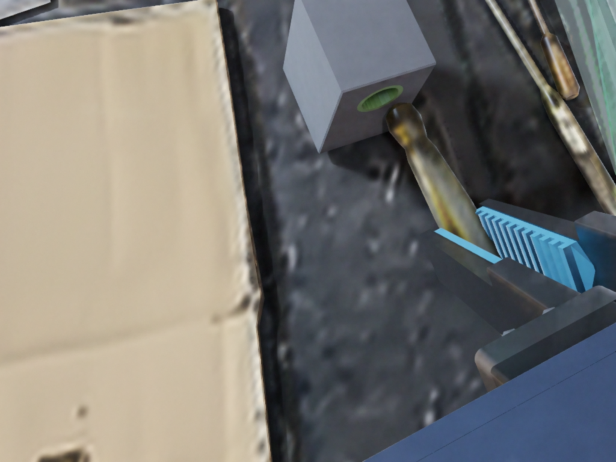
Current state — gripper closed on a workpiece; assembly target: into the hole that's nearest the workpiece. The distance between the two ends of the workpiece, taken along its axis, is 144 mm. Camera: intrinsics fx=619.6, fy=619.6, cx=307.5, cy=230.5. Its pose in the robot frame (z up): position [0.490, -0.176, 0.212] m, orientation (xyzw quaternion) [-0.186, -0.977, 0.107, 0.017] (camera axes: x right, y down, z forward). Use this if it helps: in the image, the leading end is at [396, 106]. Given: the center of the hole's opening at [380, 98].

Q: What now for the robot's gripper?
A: Swing the workpiece's rear end 3° to the left, pivoting on its leading end. Move the workpiece 4 mm to the left and 9 mm nearer to the camera. Then guide it straight in.
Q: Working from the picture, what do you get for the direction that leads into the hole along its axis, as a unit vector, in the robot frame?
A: [0.00, -1.00, 0.00]
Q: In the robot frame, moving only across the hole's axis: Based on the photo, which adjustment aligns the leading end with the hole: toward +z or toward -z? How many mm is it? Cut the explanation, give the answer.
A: 8 mm +z
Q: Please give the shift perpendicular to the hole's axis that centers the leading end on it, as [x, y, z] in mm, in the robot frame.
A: [6.0, 0.0, 8.0]
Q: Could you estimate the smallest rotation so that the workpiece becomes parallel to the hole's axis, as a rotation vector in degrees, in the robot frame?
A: [0, 0, -3]
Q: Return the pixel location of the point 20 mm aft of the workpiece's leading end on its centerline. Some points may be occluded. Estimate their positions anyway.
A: [424, 159]
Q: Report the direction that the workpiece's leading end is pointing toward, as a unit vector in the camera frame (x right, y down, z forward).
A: [-0.42, -0.88, 0.21]
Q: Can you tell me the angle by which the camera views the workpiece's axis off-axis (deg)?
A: 72
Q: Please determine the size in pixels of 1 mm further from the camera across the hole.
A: 1.1
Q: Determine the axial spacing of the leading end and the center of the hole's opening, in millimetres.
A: 1
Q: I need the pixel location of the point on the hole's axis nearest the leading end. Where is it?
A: [381, 102]
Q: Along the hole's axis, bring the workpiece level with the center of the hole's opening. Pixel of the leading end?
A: [394, 103]
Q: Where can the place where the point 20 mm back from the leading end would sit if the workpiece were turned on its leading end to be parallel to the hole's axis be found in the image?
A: [421, 161]
